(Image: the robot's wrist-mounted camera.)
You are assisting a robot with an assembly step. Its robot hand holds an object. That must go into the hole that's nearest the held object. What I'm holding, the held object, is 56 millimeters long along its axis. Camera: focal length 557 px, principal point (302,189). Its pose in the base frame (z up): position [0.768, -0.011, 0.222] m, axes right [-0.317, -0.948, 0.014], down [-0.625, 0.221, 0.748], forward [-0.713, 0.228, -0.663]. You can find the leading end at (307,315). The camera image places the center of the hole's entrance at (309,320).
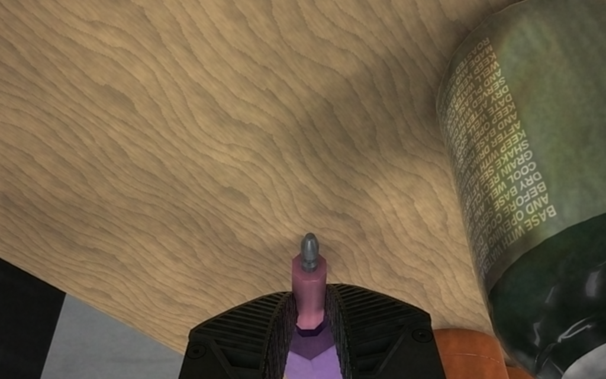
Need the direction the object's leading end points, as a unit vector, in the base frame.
[-0.94, 0.32, -0.05]
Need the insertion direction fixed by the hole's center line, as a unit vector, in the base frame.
[-0.98, 0.17, 0.00]
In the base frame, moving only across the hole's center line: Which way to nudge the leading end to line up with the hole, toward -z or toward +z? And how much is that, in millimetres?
+z, 0.3 mm
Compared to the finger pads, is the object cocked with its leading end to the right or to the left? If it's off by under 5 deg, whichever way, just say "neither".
neither
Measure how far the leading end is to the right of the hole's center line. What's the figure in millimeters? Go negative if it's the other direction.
-0.1
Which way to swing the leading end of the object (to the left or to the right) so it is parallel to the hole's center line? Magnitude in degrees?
Right, 8 deg
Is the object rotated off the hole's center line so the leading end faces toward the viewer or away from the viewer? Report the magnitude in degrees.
Away, 5 deg
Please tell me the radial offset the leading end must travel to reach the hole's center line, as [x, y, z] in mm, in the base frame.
[0.0, -0.2, 0.3]
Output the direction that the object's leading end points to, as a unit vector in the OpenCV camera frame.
[-0.01, 0.62, 0.78]
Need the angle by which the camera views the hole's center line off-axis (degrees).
29 deg
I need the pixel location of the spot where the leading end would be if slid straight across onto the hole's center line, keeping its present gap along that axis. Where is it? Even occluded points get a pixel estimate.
(308,315)
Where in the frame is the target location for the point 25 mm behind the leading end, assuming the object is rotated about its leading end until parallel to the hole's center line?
(297,281)
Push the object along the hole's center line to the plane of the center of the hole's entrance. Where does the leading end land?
(308,320)
